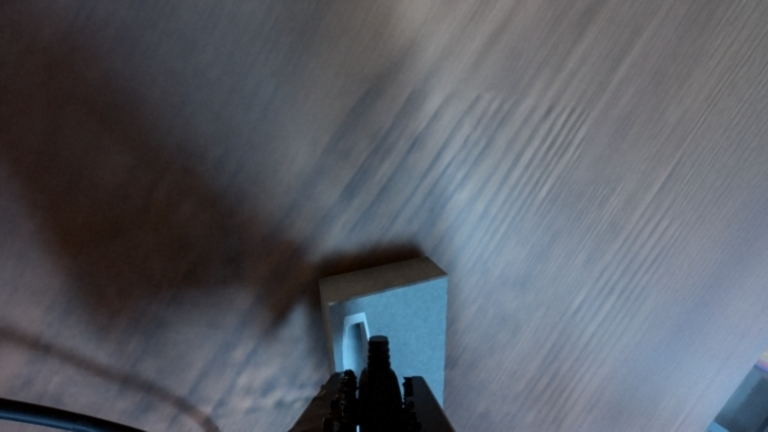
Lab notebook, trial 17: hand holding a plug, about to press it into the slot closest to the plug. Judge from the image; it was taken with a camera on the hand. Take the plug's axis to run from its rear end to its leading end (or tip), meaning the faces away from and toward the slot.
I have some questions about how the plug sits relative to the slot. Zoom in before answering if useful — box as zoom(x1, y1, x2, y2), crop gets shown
zoom(210, 162, 480, 432)
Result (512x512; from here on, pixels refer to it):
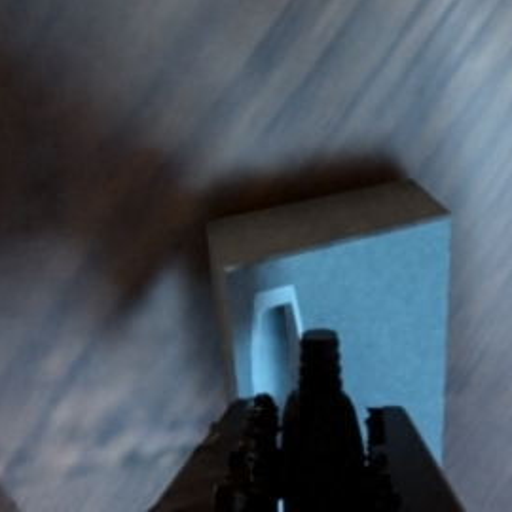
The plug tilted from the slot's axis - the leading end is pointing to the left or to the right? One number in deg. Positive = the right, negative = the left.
-6
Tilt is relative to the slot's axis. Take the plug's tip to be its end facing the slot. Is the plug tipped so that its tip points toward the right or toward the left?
Its tip points toward the left.
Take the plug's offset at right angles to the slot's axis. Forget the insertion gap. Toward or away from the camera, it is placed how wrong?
Too much toward the camera
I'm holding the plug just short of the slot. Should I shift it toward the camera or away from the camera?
I should shift it away from the camera.
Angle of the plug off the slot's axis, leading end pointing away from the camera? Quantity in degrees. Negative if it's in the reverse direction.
20
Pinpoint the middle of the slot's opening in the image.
[282, 407]
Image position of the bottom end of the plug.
[304, 466]
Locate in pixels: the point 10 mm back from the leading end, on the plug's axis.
[327, 502]
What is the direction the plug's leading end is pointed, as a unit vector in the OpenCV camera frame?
[-0.34, 0.05, 0.94]
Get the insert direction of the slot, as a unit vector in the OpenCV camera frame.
[-0.36, -0.31, 0.88]
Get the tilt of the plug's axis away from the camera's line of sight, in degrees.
32°
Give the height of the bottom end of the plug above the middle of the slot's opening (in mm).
18.7 mm
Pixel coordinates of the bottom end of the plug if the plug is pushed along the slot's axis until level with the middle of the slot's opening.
[269, 379]
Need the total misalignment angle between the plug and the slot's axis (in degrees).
21°
